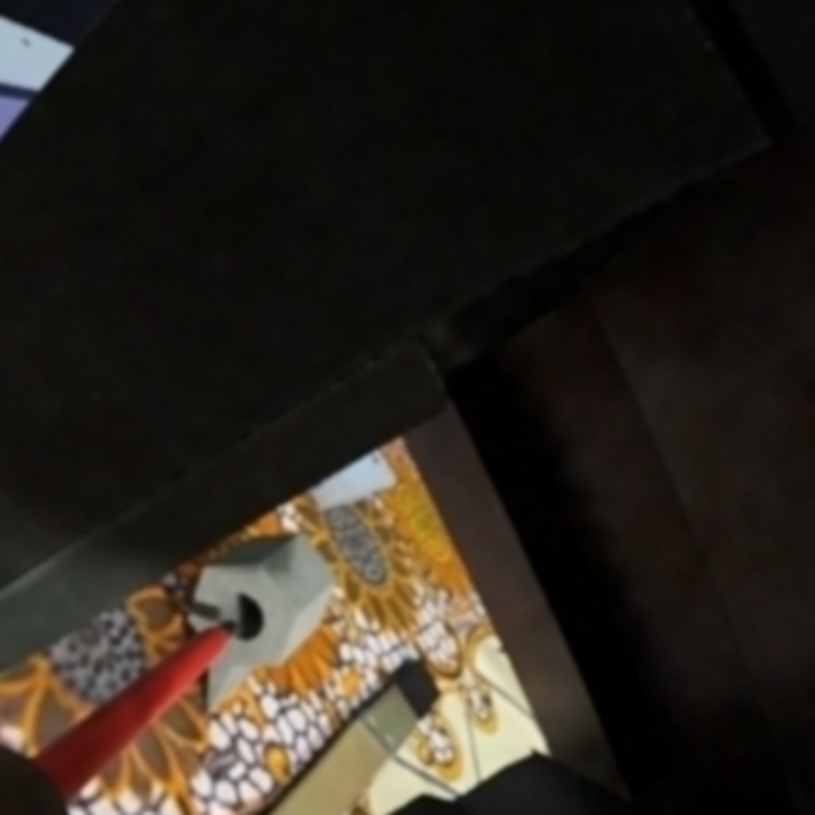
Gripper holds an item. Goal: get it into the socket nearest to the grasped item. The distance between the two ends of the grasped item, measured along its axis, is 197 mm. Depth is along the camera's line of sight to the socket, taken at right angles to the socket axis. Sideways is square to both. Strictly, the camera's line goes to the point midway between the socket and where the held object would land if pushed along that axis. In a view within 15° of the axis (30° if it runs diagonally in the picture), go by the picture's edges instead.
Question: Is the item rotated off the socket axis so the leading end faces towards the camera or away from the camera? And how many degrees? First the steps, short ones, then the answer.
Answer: Leading end at [233, 623]
50 mm back along its center line: [159, 679]
If it were straight, that would be at [116, 720]
The difference has a component of 53.0 px towards the camera
At about 4.23 px/mm, that's 53.0 / 4.23 = 12.5 mm
Its rear end leans asin(12.5 / 50) = 14° that way, so its leading end points away from the camera
So: 14° away
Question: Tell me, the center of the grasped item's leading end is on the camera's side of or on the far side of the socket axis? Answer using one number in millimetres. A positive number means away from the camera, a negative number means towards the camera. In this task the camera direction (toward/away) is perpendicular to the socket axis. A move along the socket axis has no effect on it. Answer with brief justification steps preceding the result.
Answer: Leading end at [233, 623], socket at [241, 616]
Gap along the axis ≈ 1.5 mm
Pushed straight in, it lands at [236, 621]
Its miss has a component of 6.1 px away from the camera
Scale that way ≈ 3.71 px/mm
Offset = 6.1 / 3.71 = 1.6 mm
So: 1.6
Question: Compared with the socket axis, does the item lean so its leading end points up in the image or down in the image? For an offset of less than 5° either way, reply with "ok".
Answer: ok
